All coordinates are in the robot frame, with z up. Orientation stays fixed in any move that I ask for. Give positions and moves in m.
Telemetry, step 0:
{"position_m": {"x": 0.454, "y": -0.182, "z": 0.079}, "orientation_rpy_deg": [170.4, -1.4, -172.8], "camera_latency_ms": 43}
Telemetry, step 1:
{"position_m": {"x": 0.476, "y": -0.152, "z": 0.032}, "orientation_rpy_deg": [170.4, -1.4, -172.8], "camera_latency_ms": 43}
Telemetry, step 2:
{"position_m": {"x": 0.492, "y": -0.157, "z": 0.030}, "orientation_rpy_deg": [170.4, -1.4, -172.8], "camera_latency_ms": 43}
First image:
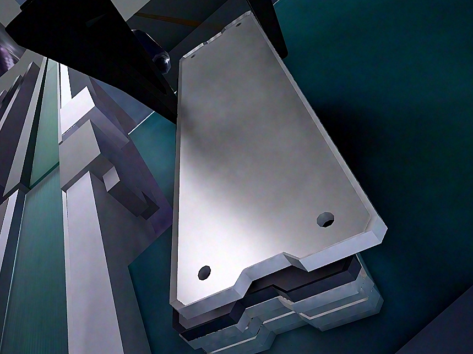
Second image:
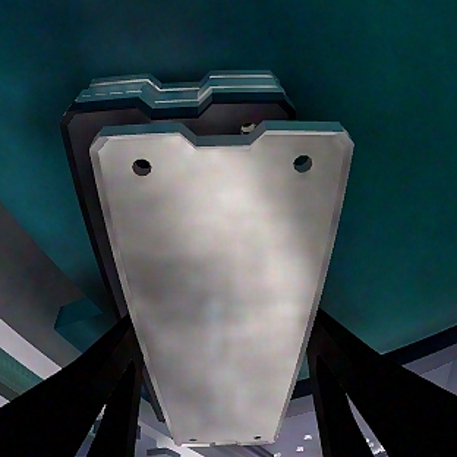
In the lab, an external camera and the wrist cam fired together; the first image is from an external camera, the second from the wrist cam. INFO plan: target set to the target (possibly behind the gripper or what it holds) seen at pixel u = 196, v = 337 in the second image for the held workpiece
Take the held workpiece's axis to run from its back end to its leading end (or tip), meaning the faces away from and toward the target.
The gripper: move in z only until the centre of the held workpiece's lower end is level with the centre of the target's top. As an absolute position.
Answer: {"x": 0.492, "y": -0.157, "z": 0.021}
